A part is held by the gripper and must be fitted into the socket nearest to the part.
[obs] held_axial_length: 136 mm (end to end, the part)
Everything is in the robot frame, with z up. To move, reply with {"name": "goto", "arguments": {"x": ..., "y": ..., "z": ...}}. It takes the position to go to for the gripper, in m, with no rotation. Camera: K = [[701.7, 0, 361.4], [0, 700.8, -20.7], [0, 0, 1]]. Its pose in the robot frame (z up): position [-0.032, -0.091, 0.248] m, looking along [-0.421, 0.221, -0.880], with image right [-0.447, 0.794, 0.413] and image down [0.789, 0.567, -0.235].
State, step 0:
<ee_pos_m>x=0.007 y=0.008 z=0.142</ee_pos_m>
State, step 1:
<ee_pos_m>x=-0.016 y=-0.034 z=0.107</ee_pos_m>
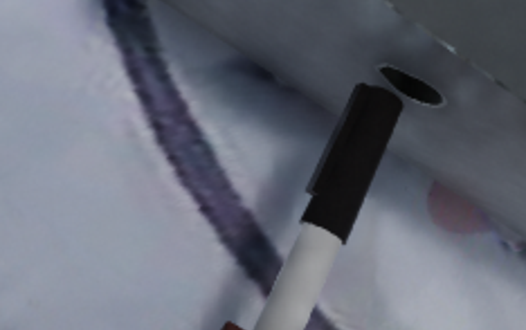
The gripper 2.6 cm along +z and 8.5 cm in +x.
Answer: {"name": "goto", "arguments": {"x": 0.069, "y": -0.034, "z": 0.133}}
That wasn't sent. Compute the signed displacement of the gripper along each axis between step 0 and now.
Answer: x=-0.023 y=-0.042 z=-0.035
